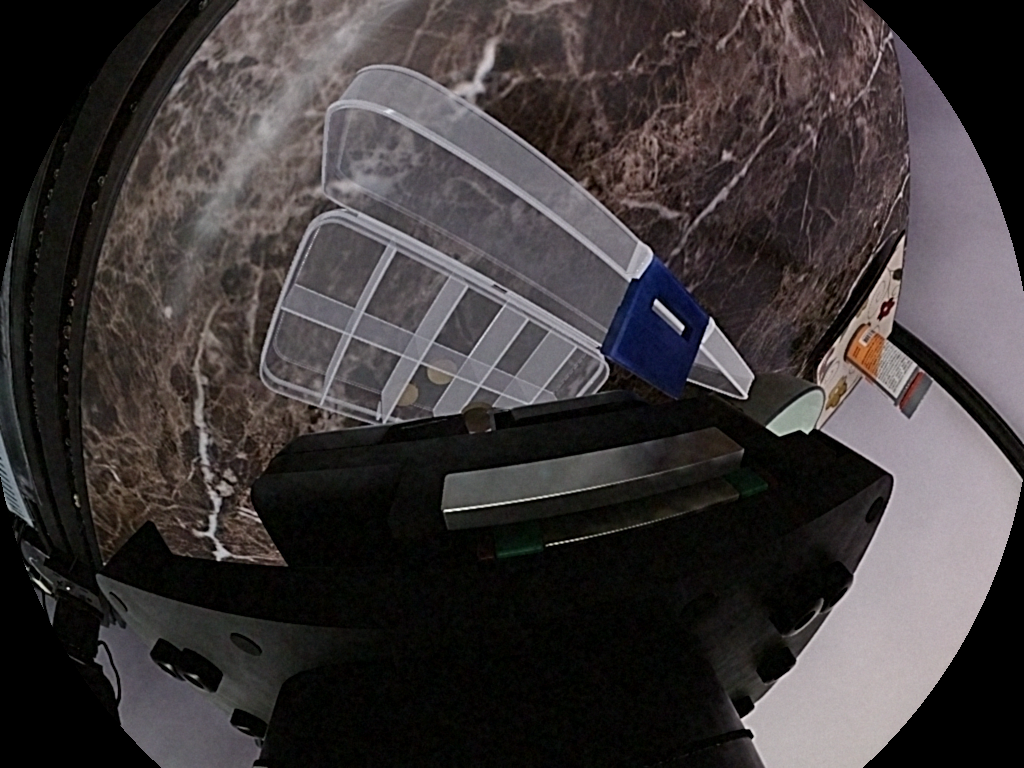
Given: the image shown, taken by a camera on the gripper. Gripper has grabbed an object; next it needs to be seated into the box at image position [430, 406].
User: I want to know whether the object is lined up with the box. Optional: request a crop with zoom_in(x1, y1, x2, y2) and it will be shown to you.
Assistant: zoom_in(300, 230, 590, 520)
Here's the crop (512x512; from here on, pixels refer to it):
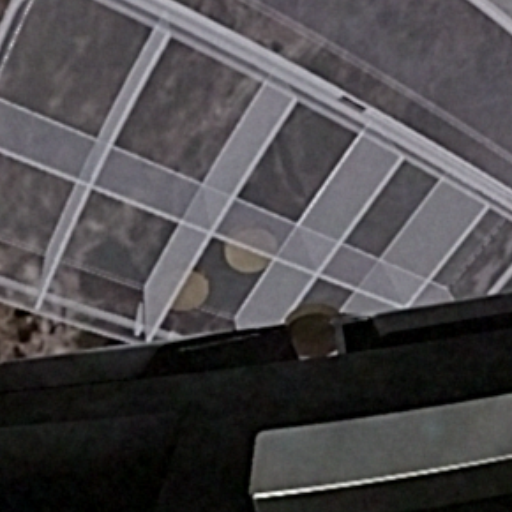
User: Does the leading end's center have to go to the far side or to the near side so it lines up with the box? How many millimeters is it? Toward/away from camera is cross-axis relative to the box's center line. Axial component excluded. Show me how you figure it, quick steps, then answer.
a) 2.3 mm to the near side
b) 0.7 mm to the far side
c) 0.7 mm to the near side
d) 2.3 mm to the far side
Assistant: Leading end at (313, 320), box at (230, 310)
Gap along the axis ≈ 12.2 mm
Pushed straight in, it lands at (299, 282)
Its miss has a component of 8.6 px to the near side
Scale that way ≈ 3.66 px/mm
Offset = 8.6 / 3.66 = 2.3 mm
Answer: d
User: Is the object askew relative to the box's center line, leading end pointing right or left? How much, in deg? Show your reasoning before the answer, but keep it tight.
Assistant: Leading end at (313, 320)
10 mm back along its center line: (317, 358)
If it were straight, that would be at (326, 356)
The difference has a component of 9.4 px left
At about 5.45 px/mm, that's 9.4 / 5.45 = 1.7 mm
Its rear end leans asin(1.7 / 10) = 10° that way, so its leading end points right
Answer: right, 10 degrees
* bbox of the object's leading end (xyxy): [282, 297, 343, 342]
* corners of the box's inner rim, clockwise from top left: (212, 236), (314, 275), (246, 372), (149, 344)
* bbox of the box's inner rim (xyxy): [149, 236, 314, 372]
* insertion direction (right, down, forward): [-0.30, -0.59, 0.75]
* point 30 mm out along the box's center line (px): (254, 419)
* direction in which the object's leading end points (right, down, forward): [-0.14, -0.63, 0.77]
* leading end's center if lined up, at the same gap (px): (238, 350)
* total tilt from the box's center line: 10 degrees
